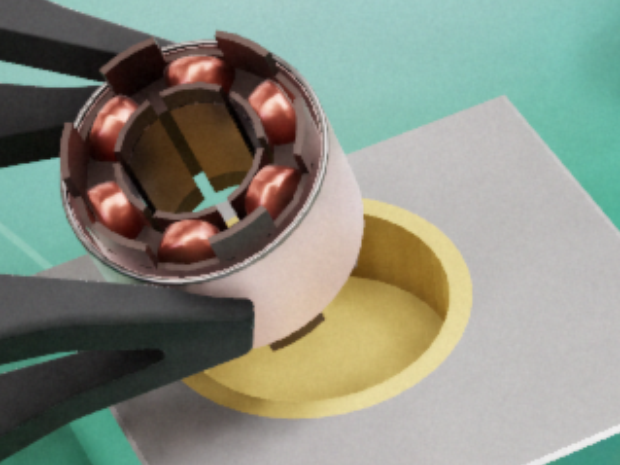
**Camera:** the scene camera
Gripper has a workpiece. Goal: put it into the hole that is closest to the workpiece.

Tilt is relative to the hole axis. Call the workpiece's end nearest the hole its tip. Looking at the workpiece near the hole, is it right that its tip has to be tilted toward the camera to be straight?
Yes
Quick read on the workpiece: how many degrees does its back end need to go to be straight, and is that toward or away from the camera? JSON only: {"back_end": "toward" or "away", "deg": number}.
{"back_end": "away", "deg": 19}
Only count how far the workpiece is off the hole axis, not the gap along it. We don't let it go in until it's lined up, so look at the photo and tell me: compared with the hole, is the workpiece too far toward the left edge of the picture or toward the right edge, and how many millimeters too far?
Toward the left edge, 10.2 mm
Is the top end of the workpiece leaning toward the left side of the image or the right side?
Left side
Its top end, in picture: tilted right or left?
left
